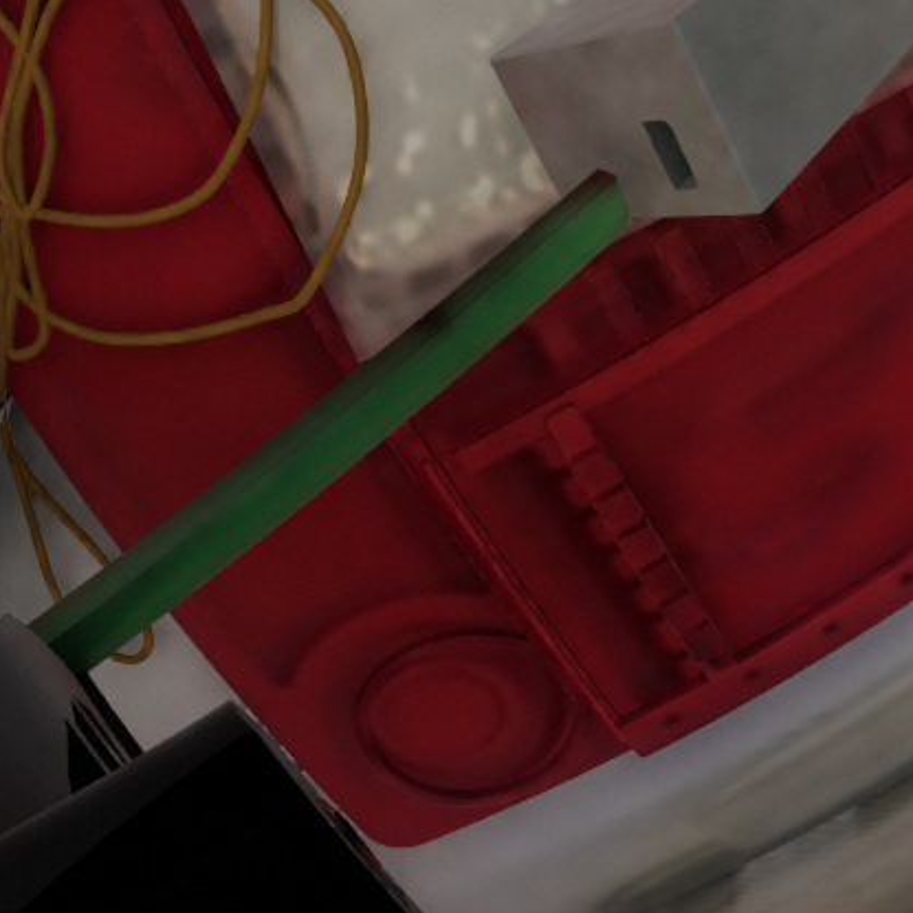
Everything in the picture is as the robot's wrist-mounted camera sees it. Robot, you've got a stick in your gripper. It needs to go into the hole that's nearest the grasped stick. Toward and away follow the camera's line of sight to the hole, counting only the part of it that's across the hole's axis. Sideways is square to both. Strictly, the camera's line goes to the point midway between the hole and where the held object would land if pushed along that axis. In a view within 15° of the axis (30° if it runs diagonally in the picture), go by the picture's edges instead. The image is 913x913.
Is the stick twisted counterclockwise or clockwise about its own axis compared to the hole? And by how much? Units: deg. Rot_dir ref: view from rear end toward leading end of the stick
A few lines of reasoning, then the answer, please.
Across its leading end, its midline runs from (612, 190) to (634, 199)
Matched to the hole, that would run from (614, 195) to (632, 194)
So it's rolled about 25° clockwise
Answer: Clockwise, 25 degrees
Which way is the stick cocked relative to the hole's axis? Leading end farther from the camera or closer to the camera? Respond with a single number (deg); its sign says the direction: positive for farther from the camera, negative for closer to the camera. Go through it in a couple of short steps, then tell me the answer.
If it were straight, the stick would be seen about 55° from end-on
It's seen about 53° from end-on
Its rear end leans 55 - 53 = 2° closer to the camera, so its leading end points farther from the camera
Answer: 2
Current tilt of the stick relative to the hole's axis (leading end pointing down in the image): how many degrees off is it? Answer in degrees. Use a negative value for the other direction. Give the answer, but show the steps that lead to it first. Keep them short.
Leading end at (623, 194)
50 mm back along its center line: (211, 536)
If it were straight, that would be at (211, 539)
The difference has a component of 3.0 px up in the image
At about 13.26 px/mm, that's 3.0 / 13.26 = 0.2 mm
Its rear end leans asin(0.2 / 50) = 0° that way
Answer: 0
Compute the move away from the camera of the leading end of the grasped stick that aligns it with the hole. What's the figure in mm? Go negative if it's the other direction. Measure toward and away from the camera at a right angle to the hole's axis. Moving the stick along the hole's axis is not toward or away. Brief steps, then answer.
Leading end at (623, 194), hole at (671, 155)
Gap along the axis ≈ 2.9 mm
Pushed straight in, it lands at (640, 178)
Its miss has a component of 38.2 px farther from the camera
Scale that way ≈ 6.37 px/mm
Offset = 38.2 / 6.37 = 6.0 mm
Answer: -6.0
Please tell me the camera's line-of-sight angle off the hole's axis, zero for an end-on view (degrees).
52 degrees
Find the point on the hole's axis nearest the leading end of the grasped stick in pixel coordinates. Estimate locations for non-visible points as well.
(653, 171)
